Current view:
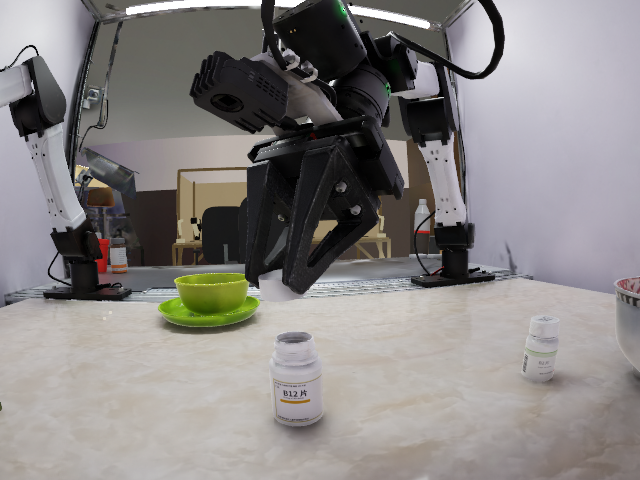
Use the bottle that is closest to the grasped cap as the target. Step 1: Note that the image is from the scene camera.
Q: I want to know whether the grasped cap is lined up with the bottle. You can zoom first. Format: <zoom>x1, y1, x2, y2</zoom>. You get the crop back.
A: <zoom>220, 240, 350, 370</zoom>
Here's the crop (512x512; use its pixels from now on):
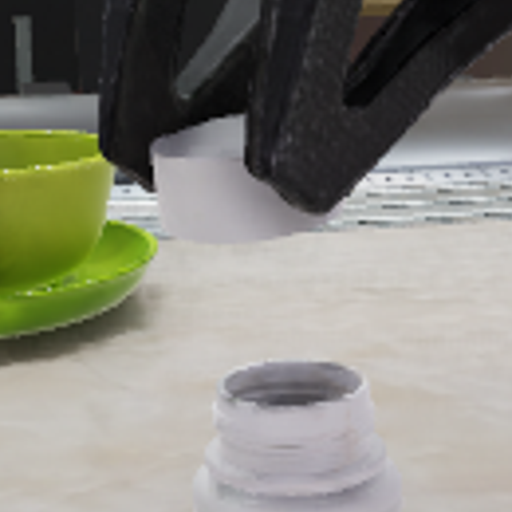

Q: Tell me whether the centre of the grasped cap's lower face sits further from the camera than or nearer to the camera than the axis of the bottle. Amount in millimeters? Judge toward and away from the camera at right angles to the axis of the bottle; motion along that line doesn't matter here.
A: 0.1 mm nearer

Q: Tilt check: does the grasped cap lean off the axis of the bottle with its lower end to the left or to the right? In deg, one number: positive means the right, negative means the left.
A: +5

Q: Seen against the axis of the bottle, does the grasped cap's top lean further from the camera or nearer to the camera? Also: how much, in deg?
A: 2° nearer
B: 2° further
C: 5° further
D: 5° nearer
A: D

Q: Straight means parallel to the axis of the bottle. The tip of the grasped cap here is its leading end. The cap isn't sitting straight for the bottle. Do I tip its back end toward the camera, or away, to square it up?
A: Away
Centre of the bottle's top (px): (292, 381)
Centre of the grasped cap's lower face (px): (253, 213)
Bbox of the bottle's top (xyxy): [215, 357, 369, 408]
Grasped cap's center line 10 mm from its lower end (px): (245, 151)
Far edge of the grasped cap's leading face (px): (253, 188)
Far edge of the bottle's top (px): (290, 357)
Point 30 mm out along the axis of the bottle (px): (285, 196)
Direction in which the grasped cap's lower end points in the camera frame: [0.10, 0.99, 0.13]
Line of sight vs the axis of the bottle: 71°
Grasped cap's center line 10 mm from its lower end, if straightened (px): (251, 149)
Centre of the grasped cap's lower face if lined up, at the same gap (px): (285, 212)
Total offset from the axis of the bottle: 4.9 mm
